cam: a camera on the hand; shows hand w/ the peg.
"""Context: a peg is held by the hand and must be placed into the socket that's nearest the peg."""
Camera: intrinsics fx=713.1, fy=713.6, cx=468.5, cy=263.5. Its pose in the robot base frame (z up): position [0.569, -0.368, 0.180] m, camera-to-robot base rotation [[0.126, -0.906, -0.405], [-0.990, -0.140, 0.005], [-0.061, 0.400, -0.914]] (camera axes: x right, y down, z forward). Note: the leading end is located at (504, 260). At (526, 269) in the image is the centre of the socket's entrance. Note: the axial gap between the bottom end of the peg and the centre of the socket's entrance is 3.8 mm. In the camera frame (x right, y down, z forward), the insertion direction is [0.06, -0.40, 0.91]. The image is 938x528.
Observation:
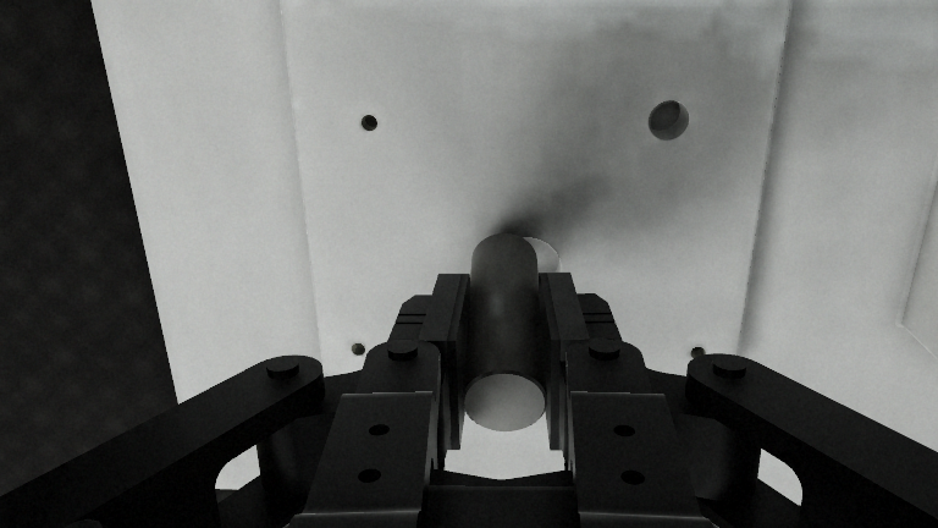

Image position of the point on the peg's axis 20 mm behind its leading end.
(504, 309)
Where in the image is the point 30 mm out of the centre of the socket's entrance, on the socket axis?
(528, 326)
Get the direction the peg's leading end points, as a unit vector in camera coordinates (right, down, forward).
[0.04, -0.55, 0.83]
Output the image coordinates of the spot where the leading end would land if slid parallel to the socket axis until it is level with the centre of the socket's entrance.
(504, 254)
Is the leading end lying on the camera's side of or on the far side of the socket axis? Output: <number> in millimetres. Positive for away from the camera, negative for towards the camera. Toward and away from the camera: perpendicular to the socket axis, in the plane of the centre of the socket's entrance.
-4.2
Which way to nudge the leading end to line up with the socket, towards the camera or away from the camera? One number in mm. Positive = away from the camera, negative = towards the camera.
4.2
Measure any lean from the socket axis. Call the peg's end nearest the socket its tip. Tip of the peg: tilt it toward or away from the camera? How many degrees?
Away, 10°
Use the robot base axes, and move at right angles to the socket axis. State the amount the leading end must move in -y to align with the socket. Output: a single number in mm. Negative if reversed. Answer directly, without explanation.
6.2
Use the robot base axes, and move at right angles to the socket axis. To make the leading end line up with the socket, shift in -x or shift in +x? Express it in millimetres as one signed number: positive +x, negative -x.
-3.3
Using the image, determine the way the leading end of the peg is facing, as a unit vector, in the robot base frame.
[0.17, 0.04, -0.98]
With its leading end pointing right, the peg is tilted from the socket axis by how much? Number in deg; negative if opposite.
-1
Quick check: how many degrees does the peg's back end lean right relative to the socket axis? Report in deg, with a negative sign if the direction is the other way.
1
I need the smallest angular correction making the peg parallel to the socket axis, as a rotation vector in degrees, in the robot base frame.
[-2, 10, 0]
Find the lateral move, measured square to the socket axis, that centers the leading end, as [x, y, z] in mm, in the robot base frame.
[-3.3, -6.2, 0.0]
